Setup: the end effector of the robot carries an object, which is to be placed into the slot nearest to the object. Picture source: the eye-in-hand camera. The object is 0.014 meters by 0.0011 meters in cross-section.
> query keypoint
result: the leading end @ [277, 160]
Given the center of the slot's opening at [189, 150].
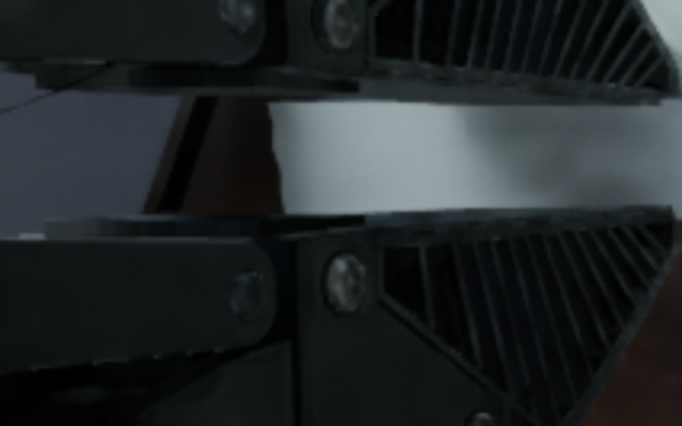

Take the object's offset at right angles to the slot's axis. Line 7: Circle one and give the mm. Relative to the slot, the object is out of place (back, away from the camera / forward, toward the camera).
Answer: Back, away from the camera, 9.2 mm

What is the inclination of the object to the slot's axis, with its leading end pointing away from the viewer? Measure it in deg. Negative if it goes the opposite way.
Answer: 10

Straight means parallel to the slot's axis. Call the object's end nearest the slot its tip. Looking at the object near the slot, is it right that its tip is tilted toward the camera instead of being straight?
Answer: No

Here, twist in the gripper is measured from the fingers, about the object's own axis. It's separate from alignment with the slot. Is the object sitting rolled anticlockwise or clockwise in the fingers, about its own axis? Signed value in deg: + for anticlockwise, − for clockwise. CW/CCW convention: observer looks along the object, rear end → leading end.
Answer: 11

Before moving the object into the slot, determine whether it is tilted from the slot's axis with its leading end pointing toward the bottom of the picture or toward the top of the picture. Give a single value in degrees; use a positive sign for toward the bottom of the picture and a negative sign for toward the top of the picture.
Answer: 12

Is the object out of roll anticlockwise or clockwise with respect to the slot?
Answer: anticlockwise

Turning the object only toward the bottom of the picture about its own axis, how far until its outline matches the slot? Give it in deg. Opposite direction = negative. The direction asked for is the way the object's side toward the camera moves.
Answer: -25

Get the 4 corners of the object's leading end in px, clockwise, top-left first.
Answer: [265, 102], [271, 100], [289, 216], [284, 218]

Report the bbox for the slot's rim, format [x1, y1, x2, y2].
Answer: [153, 72, 223, 226]

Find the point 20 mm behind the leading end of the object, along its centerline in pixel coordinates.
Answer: [436, 159]

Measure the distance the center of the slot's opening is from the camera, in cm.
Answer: 21.6 cm

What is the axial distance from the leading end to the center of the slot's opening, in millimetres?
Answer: 5.2

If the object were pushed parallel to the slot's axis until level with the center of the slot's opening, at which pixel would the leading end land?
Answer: [233, 149]

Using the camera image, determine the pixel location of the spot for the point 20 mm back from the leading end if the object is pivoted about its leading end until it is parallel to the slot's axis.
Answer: [445, 198]

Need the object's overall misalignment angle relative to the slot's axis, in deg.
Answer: 16
